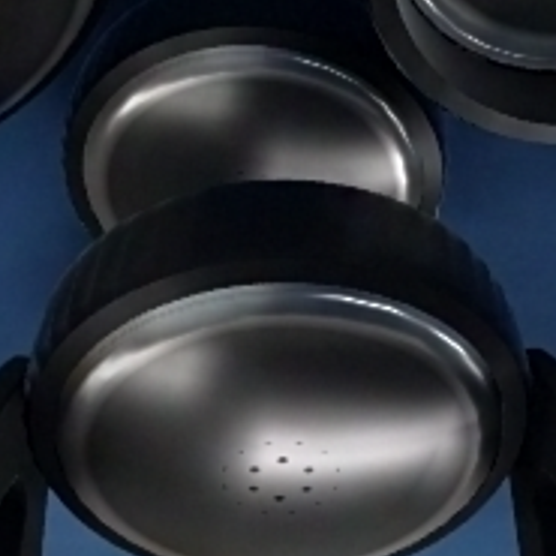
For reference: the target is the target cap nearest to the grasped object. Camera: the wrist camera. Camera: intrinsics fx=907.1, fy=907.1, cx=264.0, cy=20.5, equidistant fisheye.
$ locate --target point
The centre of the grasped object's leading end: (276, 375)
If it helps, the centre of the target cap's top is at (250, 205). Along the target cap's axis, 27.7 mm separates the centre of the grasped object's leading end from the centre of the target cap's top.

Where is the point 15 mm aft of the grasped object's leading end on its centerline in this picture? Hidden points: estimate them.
(280, 470)
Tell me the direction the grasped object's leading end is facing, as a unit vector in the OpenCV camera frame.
[-0.02, -0.37, 0.93]
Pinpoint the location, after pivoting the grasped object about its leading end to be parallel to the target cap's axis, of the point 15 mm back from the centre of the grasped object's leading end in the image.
(272, 482)
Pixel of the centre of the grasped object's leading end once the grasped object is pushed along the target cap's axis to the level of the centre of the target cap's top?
(283, 218)
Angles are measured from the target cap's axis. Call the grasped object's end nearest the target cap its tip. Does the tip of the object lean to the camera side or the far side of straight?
It leans to the far side, by 10°.
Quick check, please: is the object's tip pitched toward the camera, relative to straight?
No
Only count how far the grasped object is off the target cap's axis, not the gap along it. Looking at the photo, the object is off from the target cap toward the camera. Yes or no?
No
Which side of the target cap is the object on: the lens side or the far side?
the far side
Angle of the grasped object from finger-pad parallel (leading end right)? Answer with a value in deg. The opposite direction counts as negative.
-1
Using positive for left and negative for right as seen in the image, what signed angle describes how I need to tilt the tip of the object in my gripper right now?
-3°
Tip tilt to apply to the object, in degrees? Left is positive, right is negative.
-3°
